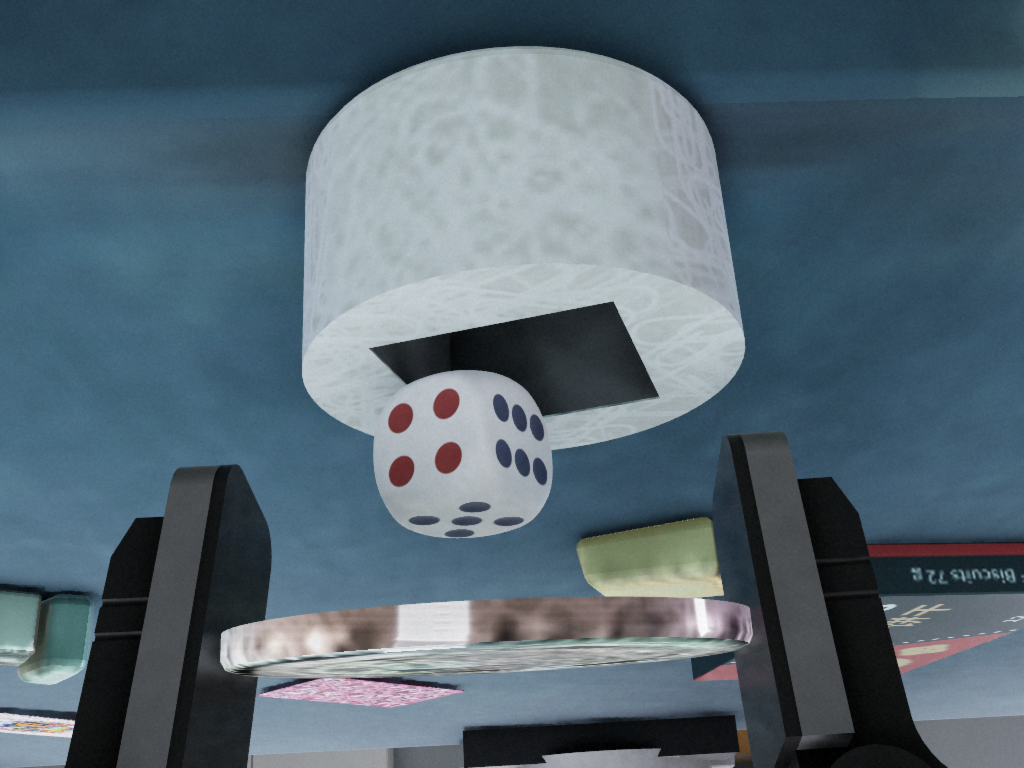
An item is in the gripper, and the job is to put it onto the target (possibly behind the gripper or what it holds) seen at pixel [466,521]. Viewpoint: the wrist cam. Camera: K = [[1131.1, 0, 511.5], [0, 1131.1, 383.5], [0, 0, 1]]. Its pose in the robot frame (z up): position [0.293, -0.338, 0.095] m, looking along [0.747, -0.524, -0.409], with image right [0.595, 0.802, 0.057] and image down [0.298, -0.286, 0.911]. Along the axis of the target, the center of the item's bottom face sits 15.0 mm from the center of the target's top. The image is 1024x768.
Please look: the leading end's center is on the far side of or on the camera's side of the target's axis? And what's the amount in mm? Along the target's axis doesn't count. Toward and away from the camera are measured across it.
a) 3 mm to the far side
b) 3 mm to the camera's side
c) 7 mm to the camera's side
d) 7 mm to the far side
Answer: c
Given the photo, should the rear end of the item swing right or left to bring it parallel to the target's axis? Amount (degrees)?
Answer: 0°
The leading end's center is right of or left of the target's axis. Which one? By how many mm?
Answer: 2 mm right
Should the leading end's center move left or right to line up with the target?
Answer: Left
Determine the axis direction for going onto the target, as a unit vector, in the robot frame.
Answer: [0.00, 0.00, -1.00]
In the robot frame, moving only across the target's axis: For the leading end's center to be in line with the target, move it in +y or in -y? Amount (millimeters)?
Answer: 6 mm -y
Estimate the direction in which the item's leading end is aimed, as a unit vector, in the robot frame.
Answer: [-0.10, 0.08, -0.99]
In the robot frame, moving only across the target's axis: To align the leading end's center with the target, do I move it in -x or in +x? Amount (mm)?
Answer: 4 mm +x
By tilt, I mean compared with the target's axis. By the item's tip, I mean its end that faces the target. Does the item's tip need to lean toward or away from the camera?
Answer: It needs to lean away from the camera.
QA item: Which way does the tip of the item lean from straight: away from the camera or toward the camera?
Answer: The tip leans 7° toward the camera.
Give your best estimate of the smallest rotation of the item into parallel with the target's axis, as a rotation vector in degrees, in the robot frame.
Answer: [-5, -6, 0]
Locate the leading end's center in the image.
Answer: (487, 627)
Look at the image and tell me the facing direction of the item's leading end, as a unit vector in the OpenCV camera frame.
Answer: [-0.05, -0.96, 0.29]
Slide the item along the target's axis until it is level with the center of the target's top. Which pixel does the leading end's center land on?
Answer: (481, 503)
